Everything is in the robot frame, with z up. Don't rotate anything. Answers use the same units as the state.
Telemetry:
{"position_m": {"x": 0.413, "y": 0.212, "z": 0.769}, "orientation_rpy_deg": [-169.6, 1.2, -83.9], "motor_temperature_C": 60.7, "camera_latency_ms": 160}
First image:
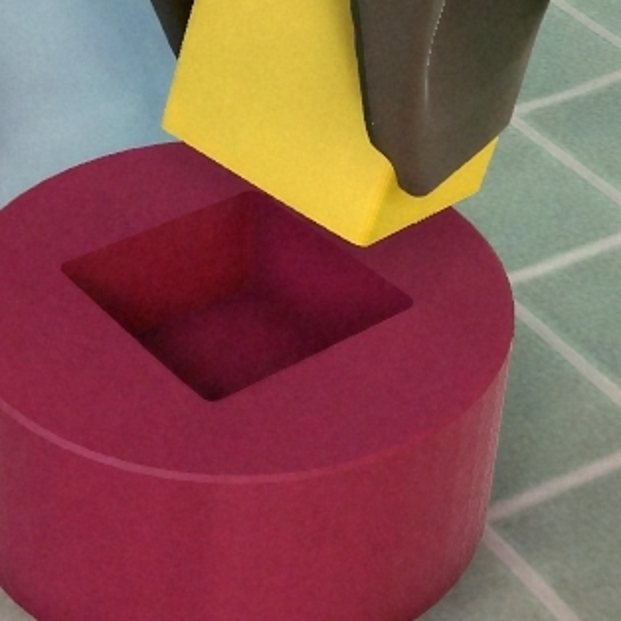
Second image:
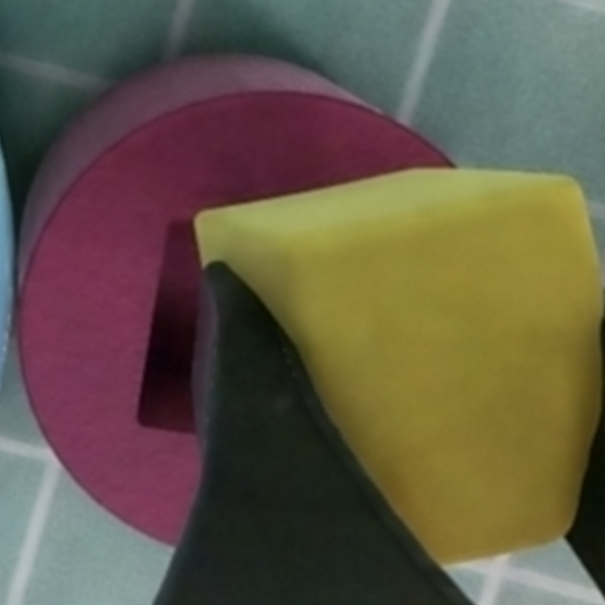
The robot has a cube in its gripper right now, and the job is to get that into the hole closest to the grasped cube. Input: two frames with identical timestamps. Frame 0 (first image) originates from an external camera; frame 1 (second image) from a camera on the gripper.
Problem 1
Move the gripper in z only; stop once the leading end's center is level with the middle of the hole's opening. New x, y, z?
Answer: {"x": 0.413, "y": 0.212, "z": 0.751}
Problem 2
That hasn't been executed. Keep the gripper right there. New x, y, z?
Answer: {"x": 0.413, "y": 0.212, "z": 0.769}
